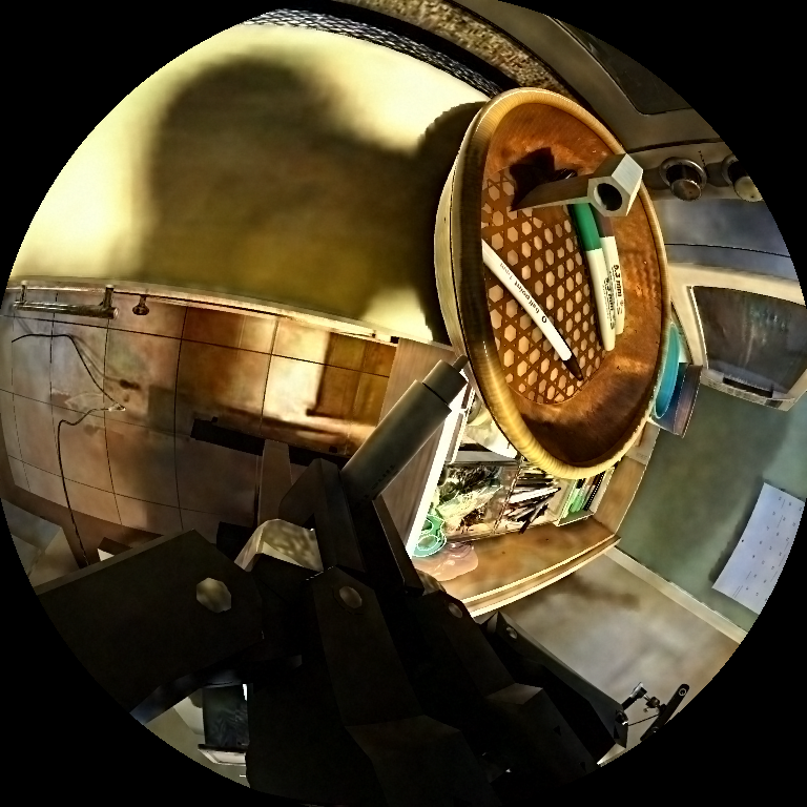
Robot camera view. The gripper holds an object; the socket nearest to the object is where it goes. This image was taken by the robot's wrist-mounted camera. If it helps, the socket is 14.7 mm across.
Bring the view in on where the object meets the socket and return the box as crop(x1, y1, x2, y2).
crop(210, 90, 650, 530)
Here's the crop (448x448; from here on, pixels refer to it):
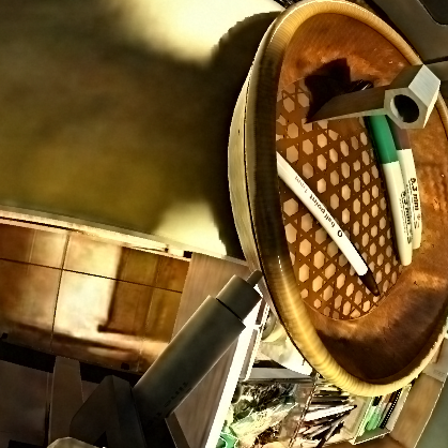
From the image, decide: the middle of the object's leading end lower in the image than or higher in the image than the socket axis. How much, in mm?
higher, 3.8 mm
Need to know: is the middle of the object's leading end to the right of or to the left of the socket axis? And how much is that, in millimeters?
left, 6.6 mm
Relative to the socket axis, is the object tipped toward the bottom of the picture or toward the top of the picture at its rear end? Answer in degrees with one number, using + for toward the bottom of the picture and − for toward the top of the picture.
5
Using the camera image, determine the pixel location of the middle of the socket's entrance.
(404, 108)
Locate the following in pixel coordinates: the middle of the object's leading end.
(261, 270)
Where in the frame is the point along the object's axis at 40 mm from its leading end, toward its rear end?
(158, 390)
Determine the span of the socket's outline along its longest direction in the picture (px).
33 px
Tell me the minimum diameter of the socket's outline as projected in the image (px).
24 px
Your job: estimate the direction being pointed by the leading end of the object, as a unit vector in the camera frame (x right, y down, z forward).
[0.65, -0.76, -0.03]
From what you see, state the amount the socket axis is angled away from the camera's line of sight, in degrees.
29°
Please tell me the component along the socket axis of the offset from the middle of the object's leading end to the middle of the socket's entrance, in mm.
112.1 mm
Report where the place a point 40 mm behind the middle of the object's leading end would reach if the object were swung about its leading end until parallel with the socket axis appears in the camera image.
(158, 394)
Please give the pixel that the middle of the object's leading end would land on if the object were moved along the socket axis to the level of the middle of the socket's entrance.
(397, 94)
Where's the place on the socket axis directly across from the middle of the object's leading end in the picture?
(276, 290)
